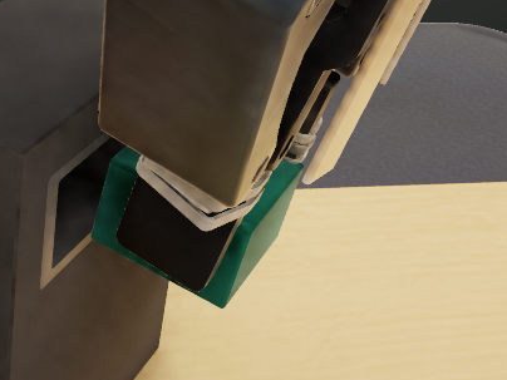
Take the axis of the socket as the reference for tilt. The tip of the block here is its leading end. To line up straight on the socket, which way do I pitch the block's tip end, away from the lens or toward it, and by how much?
Away from the lens, 4°
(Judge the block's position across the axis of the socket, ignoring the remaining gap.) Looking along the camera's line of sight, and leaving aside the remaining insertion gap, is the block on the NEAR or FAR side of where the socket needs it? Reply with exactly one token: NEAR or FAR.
FAR
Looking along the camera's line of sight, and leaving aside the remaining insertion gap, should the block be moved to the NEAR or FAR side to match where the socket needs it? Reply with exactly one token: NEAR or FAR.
NEAR
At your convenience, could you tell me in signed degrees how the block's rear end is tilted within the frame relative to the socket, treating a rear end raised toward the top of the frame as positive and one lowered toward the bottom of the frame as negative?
-5°
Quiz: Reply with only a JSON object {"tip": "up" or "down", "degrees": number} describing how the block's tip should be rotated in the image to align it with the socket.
{"tip": "down", "degrees": 5}
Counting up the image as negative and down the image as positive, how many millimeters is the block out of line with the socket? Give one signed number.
-7.7 mm
